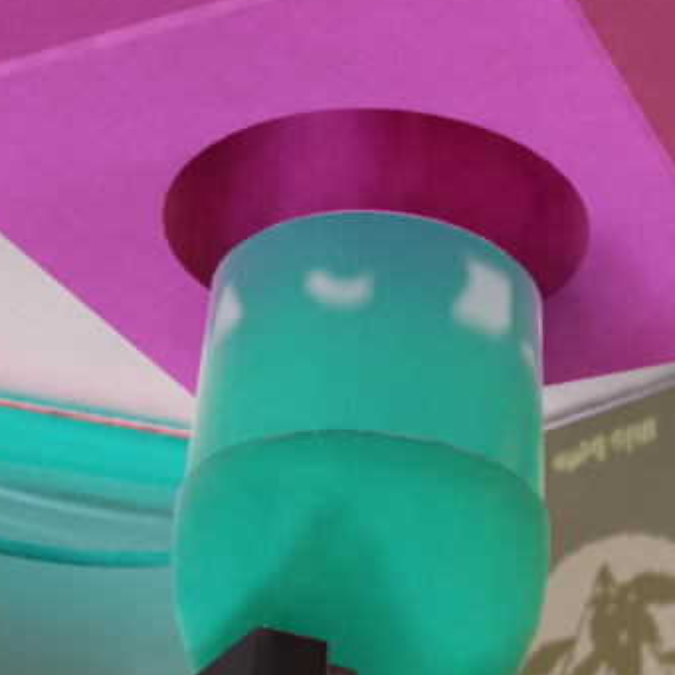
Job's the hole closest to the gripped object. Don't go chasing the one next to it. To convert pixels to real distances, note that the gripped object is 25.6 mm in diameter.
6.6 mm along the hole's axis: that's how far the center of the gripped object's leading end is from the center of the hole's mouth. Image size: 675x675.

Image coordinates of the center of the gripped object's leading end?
(377,294)
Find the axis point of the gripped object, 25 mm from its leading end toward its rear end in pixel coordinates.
(356,619)
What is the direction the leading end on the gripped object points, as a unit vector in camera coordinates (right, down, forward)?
[0.04, -0.94, 0.35]
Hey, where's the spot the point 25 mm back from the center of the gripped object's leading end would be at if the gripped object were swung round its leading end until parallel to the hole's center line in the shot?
(365,619)
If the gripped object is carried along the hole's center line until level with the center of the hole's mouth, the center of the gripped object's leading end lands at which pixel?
(380,214)
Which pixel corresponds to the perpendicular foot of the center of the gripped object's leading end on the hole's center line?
(373,313)
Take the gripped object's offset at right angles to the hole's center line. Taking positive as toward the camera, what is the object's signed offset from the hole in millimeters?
+2.8 mm
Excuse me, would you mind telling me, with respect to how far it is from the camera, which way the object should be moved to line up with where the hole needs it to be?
Farther from the camera
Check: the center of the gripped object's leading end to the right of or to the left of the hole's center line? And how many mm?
right, 0.2 mm
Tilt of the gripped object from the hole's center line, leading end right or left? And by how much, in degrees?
right, 1°
